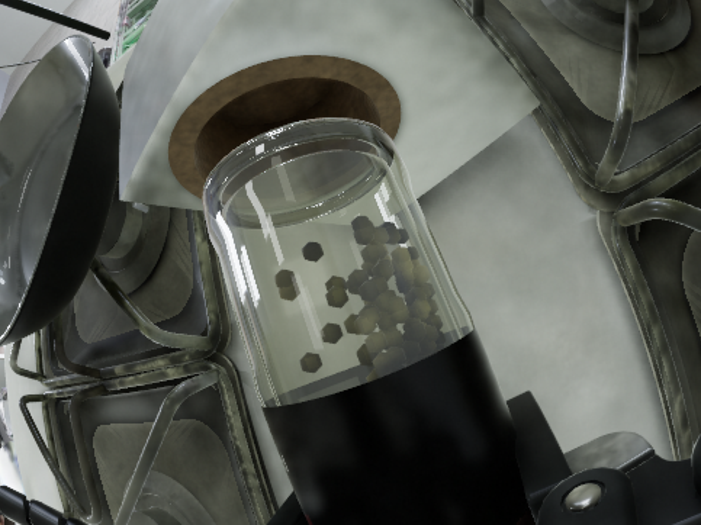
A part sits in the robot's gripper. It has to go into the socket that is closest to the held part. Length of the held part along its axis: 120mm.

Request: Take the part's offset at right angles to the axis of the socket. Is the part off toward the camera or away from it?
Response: toward
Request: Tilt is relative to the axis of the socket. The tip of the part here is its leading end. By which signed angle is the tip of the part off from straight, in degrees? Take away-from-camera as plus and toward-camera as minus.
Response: -4.8°
